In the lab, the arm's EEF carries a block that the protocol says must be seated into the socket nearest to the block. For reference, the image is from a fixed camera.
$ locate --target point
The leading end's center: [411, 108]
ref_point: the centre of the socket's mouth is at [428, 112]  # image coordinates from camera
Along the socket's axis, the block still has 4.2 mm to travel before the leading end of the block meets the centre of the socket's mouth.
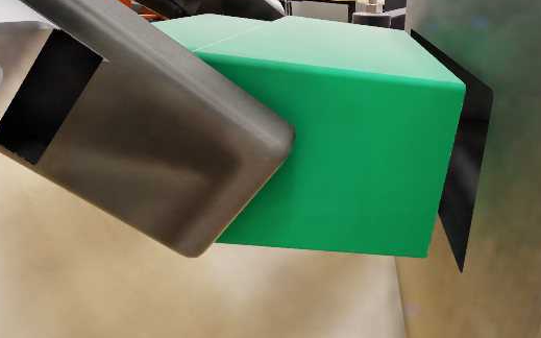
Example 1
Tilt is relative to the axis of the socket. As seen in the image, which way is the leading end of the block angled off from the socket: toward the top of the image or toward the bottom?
bottom
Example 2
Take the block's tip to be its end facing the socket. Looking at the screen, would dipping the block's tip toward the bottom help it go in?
No
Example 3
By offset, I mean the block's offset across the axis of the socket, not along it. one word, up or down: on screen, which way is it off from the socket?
up
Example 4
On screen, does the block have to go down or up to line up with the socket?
Down
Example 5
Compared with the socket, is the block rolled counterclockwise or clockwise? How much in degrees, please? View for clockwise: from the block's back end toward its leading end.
counterclockwise, 1°
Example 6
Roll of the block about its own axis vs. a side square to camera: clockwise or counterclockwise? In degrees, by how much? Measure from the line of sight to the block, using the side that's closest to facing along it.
clockwise, 20°
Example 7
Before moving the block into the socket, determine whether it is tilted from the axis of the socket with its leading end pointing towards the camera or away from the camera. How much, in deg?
away, 1°
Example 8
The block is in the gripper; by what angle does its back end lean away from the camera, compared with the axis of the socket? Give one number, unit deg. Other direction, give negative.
-1
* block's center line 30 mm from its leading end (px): [289, 94]
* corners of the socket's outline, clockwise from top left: [410, 28], [494, 91], [461, 276], [403, 119]
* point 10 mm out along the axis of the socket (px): [388, 111]
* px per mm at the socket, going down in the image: 4.0
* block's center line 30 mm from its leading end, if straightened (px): [288, 106]
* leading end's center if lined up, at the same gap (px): [411, 111]
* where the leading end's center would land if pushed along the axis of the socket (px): [428, 108]
